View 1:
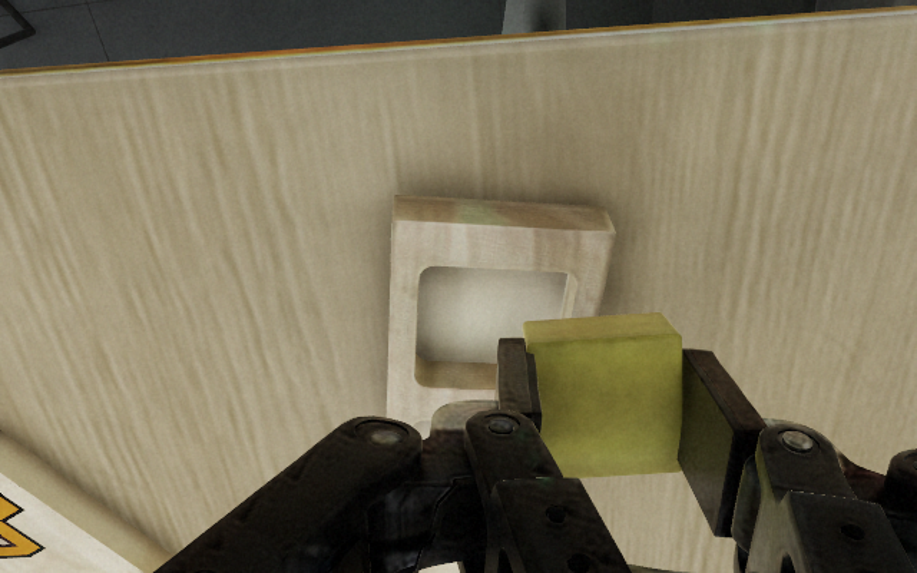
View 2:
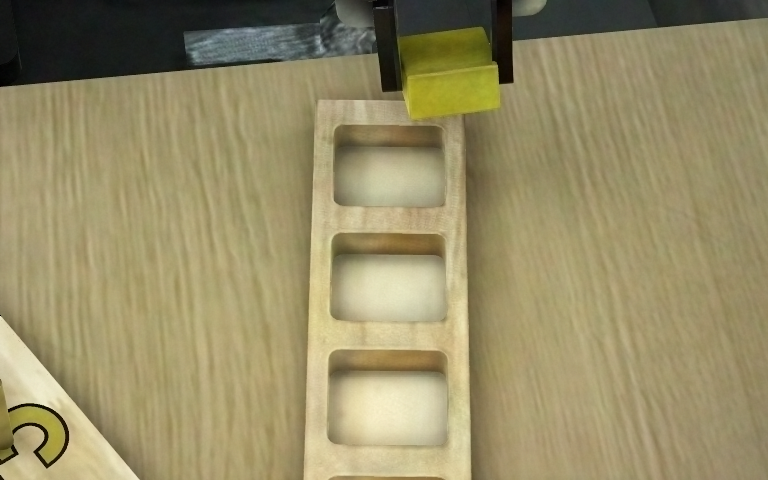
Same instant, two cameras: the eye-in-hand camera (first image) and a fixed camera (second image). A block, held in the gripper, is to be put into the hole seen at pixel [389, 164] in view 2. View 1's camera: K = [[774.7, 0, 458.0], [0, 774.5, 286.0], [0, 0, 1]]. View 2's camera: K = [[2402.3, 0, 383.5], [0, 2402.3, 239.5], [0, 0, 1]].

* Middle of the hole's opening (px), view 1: [492, 333]
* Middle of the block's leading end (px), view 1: [594, 380]
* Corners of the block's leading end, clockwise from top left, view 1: [521, 320], [663, 310], [665, 438], [529, 446]
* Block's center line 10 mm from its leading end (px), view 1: [601, 397]
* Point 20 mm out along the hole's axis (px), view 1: [498, 382]
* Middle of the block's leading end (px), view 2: [448, 95]
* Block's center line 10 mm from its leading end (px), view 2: [447, 69]
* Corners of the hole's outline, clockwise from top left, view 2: [334, 123], [445, 125], [445, 207], [331, 205]
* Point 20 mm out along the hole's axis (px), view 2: [389, 126]
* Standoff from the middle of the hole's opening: 27.6 mm
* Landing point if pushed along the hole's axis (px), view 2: [447, 148]
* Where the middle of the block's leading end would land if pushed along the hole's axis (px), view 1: [574, 311]
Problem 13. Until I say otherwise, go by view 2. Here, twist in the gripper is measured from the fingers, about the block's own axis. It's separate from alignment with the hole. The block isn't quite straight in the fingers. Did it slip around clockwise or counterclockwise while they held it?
It slipped around counterclockwise, 7.4 degrees.
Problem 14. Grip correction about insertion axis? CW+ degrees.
+7.4°
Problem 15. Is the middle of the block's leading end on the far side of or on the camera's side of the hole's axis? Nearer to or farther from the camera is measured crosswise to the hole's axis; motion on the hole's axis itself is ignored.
Far side
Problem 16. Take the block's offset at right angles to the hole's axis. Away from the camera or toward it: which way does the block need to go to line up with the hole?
toward
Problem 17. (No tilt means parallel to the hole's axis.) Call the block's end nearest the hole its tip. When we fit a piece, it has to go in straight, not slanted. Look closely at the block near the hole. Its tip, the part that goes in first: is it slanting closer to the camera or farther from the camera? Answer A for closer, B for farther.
A
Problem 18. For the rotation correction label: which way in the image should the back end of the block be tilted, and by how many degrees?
Right, 4.9°
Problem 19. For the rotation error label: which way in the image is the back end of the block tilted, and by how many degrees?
Left, 4.9°
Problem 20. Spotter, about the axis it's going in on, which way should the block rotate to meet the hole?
Clockwise
